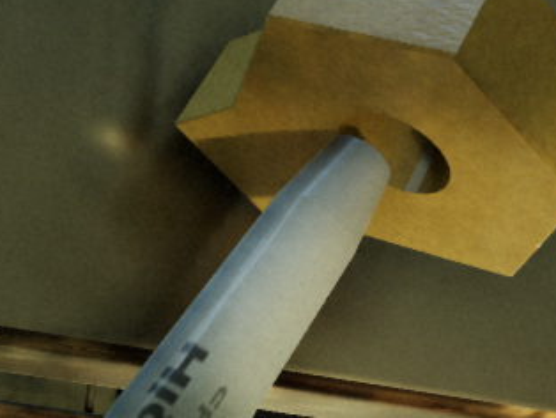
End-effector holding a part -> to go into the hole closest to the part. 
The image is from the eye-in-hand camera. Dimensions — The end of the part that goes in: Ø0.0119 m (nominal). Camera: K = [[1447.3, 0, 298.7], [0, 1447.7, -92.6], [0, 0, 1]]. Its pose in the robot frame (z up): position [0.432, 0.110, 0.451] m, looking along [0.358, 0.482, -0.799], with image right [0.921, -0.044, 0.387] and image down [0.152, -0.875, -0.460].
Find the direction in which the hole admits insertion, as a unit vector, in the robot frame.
[0.53, 0.85, 0.00]
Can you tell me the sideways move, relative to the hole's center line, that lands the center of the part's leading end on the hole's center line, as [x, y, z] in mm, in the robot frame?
[2.3, -1.4, 3.7]
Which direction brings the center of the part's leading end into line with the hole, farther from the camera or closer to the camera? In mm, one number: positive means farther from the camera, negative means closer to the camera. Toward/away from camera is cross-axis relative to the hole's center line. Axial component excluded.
-3.0
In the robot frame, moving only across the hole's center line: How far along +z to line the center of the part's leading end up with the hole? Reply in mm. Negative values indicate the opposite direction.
3.7
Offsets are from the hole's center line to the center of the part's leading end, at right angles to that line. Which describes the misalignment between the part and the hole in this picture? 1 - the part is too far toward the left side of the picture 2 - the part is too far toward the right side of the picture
1
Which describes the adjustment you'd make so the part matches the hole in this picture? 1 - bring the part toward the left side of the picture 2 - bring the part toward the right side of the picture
2
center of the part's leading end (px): [361, 158]
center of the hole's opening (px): [393, 153]
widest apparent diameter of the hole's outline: 123 px
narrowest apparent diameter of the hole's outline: 62 px
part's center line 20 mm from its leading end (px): [279, 274]
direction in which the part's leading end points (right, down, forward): [0.53, -0.62, 0.58]
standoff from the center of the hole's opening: 1.3 mm
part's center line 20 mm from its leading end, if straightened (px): [292, 281]
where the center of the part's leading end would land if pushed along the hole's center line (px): [365, 150]
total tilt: 5°
